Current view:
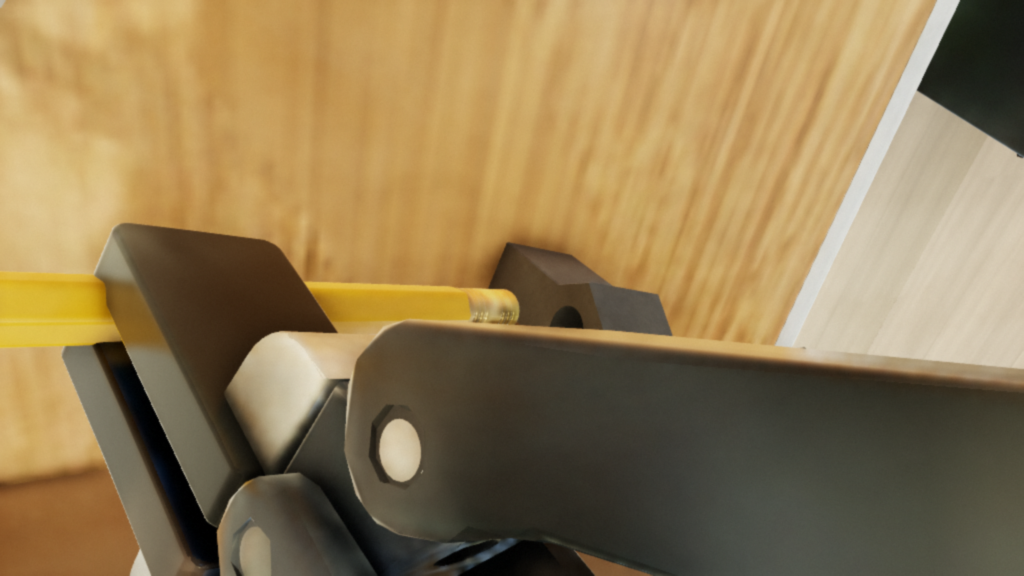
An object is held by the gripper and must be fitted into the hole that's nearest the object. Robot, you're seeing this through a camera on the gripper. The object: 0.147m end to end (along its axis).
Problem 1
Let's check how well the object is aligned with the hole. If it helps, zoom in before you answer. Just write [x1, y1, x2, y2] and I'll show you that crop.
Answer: [310, 140, 660, 490]
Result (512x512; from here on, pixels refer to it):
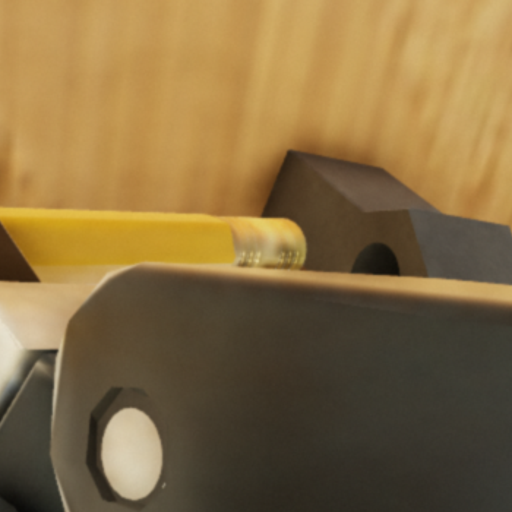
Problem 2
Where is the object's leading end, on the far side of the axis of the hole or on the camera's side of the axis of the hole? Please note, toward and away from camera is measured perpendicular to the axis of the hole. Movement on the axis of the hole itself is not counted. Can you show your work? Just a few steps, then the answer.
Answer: Leading end at (283,250), hole at (374,283)
Gap along the axis ≈ 17.0 mm
Pushed straight in, it lands at (391,265)
Its miss has a component of 14.9 px towards the camera
Scale that way ≈ 4.9 px/mm
Offset = 14.9 / 4.9 = 3.0 mm
=> Camera's side
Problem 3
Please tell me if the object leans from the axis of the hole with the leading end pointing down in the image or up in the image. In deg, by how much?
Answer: Up, 5°
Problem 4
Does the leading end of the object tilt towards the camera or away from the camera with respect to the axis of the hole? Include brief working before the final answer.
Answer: If it were straight, the object would be seen about 56° from end-on
It's seen about 38° from end-on
Its rear end leans 56 - 38 = 18° towards the camera, so its leading end points away from the camera
=> Away
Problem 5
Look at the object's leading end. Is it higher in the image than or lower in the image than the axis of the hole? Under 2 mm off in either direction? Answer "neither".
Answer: Higher
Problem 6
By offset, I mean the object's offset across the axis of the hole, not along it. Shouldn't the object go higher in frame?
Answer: No
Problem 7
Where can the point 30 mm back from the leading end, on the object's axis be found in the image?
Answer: (102,249)
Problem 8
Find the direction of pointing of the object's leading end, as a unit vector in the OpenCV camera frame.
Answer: [0.60, 0.02, 0.80]
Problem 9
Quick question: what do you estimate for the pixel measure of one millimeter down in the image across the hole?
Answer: 7.7
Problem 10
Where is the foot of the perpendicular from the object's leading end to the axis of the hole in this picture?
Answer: (266,269)
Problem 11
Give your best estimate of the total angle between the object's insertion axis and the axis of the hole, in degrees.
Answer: 19°
